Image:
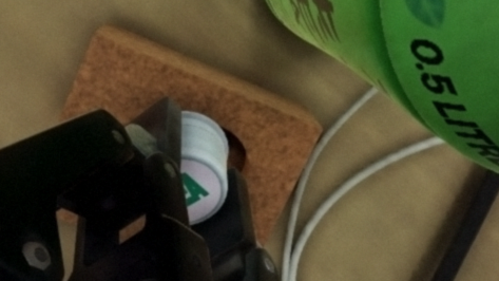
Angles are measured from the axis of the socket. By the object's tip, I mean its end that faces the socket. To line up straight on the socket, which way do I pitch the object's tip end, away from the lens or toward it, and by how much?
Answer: Away from the lens, 13°
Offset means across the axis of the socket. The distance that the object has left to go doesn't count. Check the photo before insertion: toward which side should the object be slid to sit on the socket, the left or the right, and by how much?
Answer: The right, 7 mm
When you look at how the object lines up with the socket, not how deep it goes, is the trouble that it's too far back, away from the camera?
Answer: No
